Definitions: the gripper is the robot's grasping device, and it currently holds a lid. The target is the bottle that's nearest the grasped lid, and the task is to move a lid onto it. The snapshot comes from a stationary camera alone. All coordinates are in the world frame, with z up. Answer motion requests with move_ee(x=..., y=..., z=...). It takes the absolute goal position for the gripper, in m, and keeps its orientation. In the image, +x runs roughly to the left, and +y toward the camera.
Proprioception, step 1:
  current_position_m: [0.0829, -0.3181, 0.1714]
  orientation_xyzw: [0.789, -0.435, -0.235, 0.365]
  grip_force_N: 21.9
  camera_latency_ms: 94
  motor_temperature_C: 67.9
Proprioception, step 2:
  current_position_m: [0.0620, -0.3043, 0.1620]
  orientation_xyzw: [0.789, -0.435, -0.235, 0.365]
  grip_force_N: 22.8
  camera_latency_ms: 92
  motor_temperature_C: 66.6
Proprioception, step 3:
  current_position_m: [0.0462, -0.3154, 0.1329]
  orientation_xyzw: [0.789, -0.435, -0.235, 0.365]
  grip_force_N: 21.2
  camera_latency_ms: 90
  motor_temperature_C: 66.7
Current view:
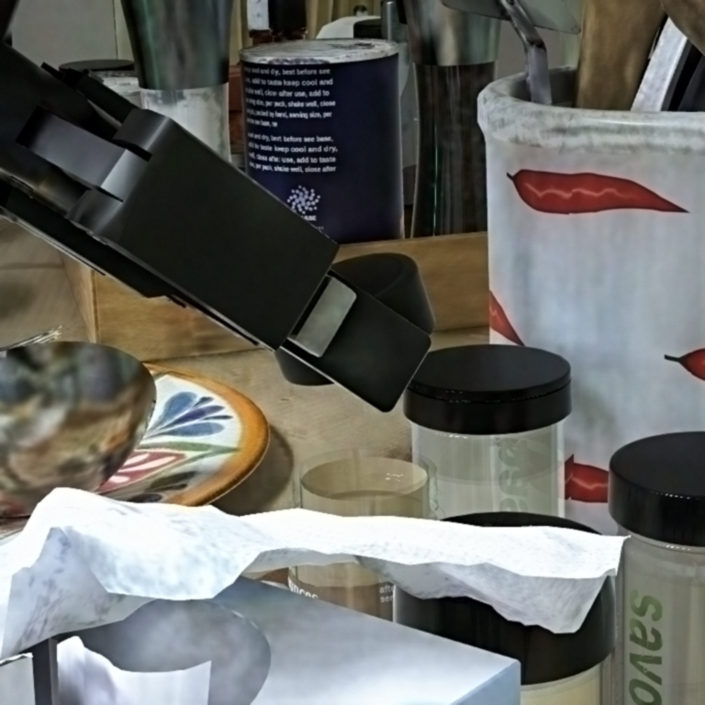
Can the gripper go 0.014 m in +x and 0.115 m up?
move_ee(x=0.0602, y=-0.3154, z=0.2479)
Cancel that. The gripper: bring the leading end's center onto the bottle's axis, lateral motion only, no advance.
move_ee(x=0.0461, y=-0.3155, z=0.1329)
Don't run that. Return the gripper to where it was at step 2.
move_ee(x=0.0620, y=-0.3043, z=0.1620)
